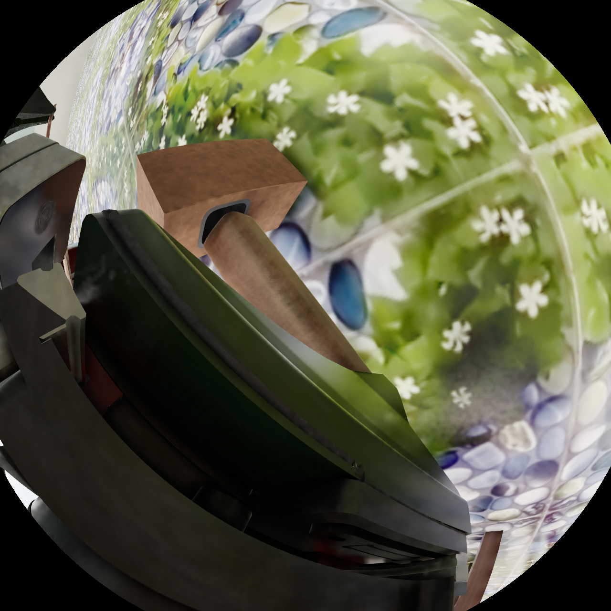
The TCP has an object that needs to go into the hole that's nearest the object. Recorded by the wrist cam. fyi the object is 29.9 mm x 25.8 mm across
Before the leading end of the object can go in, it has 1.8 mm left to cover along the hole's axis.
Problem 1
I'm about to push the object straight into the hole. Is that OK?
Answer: Not yet. Swing the object's tail end 7.0 degrees farther from the camera, pivoting on its leading end. Roll it 30.7 degrees counterclockwise, as seen from its tail end. Shift the object 0.0042 m closer to the camera. Then push it straight in.
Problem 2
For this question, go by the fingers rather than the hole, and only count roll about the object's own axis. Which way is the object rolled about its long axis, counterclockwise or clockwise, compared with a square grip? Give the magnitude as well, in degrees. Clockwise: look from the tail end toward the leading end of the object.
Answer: 3.6 degrees clockwise
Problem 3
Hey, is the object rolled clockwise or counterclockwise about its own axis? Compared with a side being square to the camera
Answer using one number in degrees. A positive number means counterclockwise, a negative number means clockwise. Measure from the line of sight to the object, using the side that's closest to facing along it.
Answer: 27.1
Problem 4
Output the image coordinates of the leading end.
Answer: (226, 229)
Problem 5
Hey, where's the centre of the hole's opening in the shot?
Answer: (223, 224)
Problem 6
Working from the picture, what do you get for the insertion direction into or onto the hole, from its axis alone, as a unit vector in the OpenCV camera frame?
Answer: [-0.59, -0.81, 0.05]
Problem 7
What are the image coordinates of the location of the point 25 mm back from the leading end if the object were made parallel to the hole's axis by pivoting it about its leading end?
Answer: (248, 261)
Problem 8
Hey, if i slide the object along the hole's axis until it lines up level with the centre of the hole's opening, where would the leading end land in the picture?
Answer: (224, 227)
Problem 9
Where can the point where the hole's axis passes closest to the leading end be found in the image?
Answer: (224, 226)
